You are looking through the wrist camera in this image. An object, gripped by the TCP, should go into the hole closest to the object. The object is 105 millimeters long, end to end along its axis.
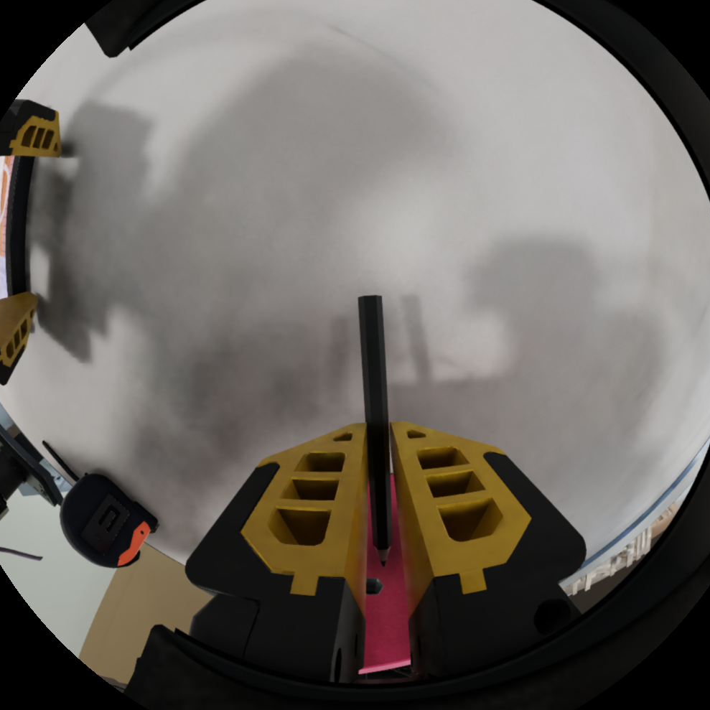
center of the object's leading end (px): [383, 565]
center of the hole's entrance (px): [372, 586]
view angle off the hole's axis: 21°
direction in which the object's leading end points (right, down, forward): [0.06, 1.00, 0.05]
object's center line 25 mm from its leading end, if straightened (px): [389, 537]
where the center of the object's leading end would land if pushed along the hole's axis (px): [381, 573]
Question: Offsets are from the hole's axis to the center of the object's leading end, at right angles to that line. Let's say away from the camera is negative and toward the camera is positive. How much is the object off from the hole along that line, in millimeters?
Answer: -7.1 mm
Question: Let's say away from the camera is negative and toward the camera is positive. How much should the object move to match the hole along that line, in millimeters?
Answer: +7.1 mm
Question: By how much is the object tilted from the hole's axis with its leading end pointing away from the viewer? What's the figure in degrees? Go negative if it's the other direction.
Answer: -18
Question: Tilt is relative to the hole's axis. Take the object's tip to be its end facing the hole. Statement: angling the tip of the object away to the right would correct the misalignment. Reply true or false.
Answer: false
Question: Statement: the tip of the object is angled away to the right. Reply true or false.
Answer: true
